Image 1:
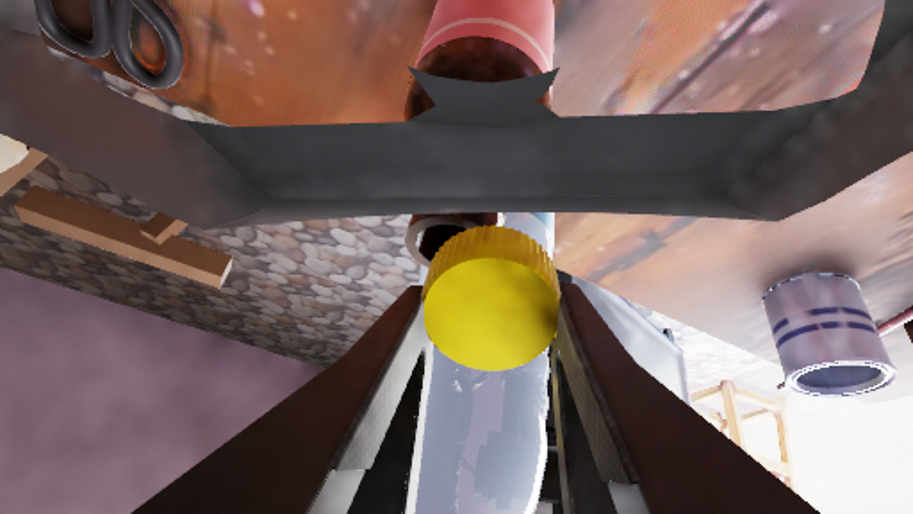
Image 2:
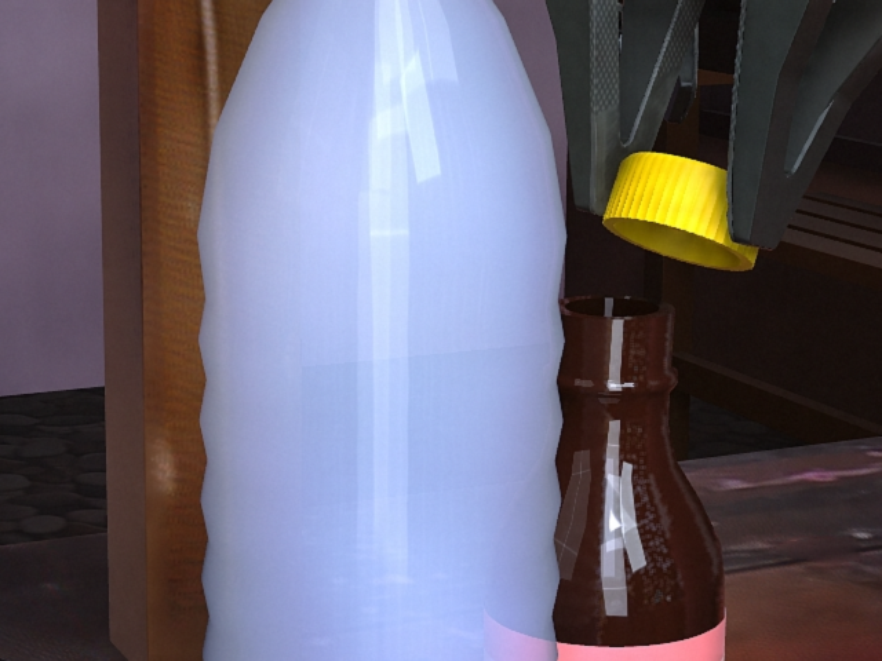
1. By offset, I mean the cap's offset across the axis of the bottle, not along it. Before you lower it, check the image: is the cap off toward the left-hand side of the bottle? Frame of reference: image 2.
No
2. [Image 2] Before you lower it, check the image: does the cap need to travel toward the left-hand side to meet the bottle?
Yes
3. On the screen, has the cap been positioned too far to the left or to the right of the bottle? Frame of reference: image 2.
It has been positioned too far to the right.
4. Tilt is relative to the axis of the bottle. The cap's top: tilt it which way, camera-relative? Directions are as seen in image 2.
Toward the camera.
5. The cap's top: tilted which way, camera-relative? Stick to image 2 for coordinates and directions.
Away from the camera.
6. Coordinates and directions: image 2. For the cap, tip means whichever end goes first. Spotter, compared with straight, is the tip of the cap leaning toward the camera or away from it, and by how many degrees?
Toward the camera, 21°
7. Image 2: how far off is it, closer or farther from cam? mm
closer, 2.1 mm
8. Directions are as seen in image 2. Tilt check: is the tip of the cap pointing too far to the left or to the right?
left
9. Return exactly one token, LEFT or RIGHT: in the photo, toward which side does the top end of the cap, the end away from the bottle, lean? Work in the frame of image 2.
RIGHT
